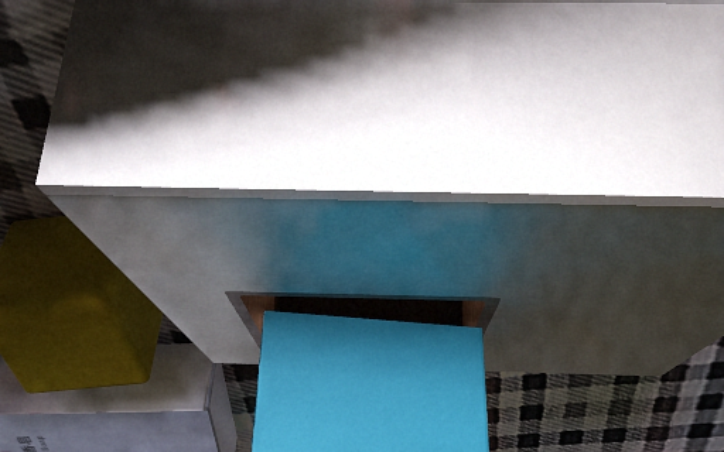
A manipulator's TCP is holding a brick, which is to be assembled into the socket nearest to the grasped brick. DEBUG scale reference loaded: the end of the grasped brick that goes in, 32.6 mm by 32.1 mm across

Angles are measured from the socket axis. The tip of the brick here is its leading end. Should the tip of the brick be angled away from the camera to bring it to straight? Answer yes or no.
no
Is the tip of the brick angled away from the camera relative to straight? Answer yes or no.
yes
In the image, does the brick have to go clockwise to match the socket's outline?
No.
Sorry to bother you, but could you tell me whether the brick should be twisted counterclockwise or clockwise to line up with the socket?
Counterclockwise
